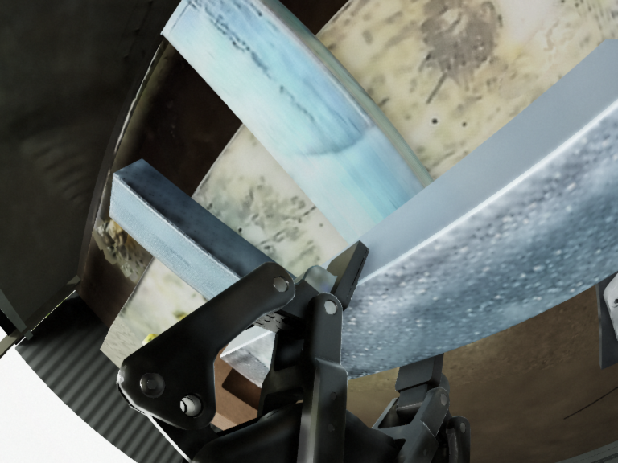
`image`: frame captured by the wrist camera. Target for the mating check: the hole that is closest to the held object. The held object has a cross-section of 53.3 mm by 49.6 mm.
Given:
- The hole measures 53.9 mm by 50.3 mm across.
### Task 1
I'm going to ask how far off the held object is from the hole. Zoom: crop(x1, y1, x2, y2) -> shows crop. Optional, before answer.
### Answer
crop(160, 143, 480, 463)
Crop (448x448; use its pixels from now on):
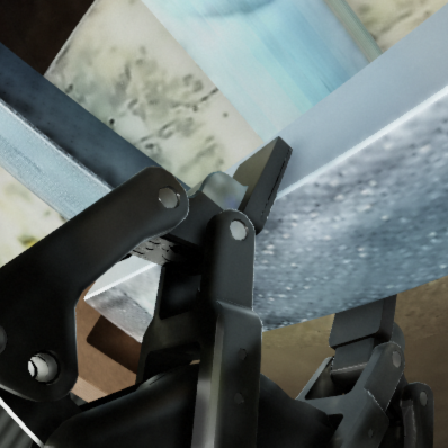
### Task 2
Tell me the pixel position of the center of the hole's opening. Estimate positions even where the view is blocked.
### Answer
(138, 333)
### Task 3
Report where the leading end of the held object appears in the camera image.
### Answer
(139, 295)
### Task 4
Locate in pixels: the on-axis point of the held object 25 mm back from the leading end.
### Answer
(159, 287)
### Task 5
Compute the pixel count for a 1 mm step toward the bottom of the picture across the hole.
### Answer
1.4
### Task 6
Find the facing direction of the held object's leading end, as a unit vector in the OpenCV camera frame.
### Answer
[-0.56, 0.50, 0.66]
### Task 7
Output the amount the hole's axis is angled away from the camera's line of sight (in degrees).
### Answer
28
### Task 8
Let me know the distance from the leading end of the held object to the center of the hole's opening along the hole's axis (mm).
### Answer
25.5
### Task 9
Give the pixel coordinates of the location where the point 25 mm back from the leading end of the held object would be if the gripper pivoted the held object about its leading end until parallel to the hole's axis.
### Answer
(157, 282)
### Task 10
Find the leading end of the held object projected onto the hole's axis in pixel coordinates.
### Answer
(155, 324)
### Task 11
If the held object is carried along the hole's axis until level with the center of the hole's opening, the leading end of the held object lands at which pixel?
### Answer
(123, 307)
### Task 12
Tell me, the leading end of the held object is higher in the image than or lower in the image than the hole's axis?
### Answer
Higher
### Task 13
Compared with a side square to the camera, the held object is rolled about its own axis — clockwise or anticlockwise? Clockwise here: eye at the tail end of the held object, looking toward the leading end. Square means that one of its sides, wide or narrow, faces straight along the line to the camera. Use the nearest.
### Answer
Anticlockwise
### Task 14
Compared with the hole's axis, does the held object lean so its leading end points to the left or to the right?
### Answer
Left
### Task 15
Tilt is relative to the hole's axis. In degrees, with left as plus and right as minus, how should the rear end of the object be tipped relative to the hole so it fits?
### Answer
+3°
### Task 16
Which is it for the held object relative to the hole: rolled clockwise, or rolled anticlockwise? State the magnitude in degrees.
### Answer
1 deg clockwise
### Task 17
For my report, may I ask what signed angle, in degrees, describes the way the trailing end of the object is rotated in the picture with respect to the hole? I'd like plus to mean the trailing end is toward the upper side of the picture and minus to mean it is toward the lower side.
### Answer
-7°
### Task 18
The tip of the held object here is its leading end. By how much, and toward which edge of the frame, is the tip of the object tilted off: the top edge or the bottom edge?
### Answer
7° toward the top edge
